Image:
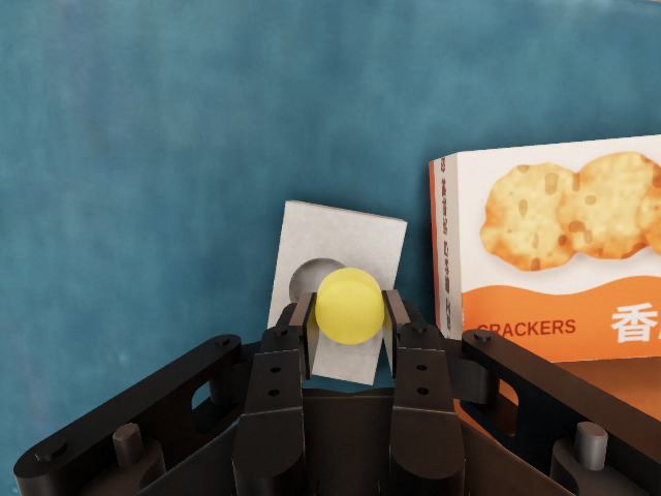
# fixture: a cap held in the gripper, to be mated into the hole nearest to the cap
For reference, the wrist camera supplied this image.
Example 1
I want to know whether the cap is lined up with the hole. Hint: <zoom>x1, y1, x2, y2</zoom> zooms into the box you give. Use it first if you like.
<zoom>230, 110, 460, 340</zoom>
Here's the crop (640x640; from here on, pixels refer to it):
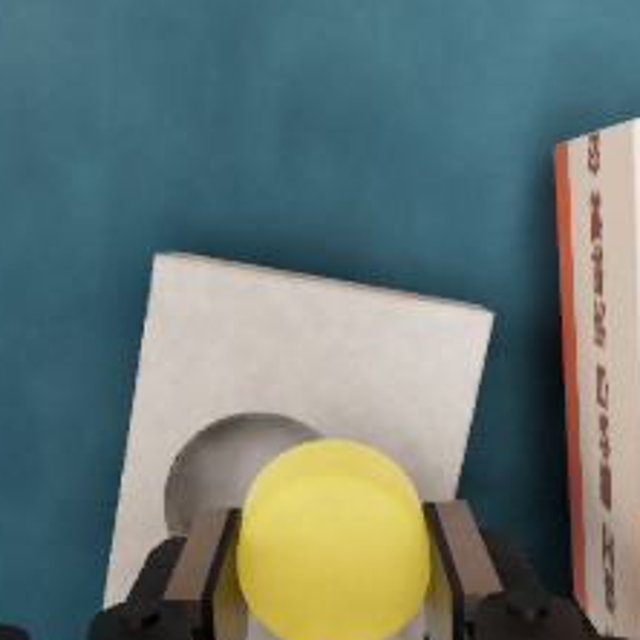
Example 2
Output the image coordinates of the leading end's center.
(332, 525)
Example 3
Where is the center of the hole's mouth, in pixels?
(259, 506)
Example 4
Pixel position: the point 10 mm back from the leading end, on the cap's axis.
(332, 548)
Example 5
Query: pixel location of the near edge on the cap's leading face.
(342, 439)
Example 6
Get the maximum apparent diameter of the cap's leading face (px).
180
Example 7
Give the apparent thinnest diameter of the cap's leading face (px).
167
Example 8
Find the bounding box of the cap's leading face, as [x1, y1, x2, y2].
[242, 439, 422, 606]
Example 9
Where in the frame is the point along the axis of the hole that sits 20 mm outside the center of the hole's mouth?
(250, 542)
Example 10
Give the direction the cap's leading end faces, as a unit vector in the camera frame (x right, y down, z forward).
[0.04, -0.23, 0.97]
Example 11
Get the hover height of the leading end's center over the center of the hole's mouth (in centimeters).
1.2
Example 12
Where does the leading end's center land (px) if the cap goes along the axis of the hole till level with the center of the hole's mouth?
(331, 505)
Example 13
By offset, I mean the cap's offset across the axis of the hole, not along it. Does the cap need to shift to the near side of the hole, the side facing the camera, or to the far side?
far
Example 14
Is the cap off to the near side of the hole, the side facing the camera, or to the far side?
near
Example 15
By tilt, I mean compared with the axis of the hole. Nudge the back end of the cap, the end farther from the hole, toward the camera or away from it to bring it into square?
Toward the camera
